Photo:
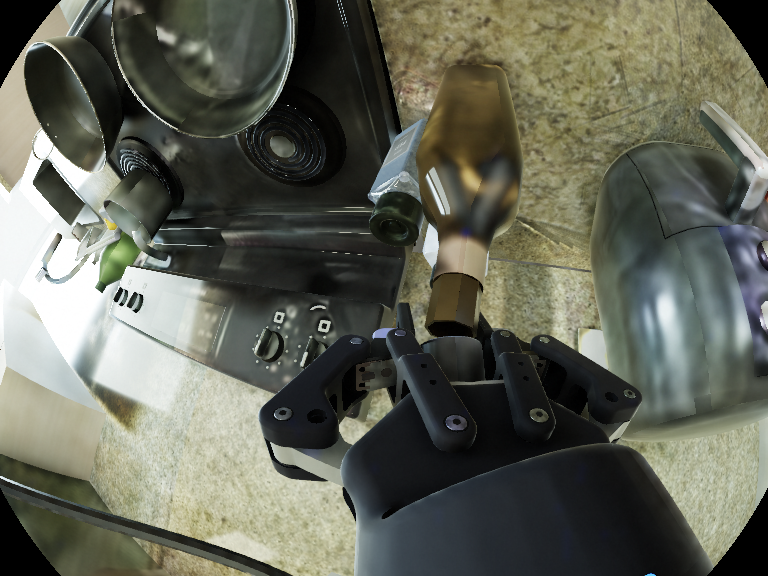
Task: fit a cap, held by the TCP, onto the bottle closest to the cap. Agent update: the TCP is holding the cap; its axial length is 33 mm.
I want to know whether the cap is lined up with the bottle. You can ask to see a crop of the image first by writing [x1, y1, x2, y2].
[390, 280, 500, 390]
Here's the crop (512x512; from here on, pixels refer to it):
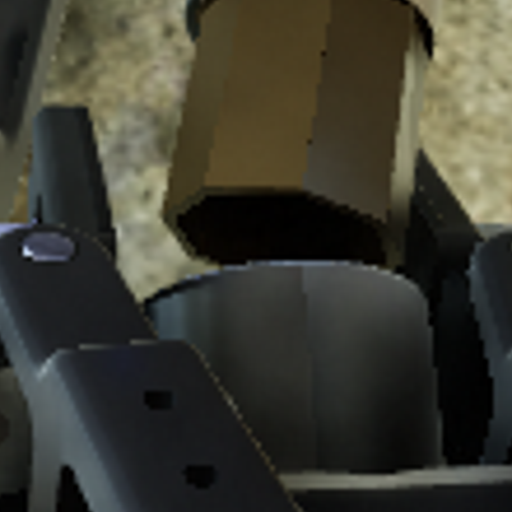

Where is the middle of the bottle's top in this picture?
(282, 241)

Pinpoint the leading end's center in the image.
(274, 311)

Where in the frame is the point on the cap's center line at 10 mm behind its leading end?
(280, 407)

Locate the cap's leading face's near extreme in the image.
(285, 254)

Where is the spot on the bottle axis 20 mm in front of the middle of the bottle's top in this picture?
(247, 425)

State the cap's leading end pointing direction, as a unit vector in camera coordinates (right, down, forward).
[0.02, -0.86, 0.52]

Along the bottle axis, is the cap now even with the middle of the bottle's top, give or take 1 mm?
No

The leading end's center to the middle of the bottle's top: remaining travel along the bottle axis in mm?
7.8 mm

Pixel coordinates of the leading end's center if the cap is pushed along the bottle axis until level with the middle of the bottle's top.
(286, 241)
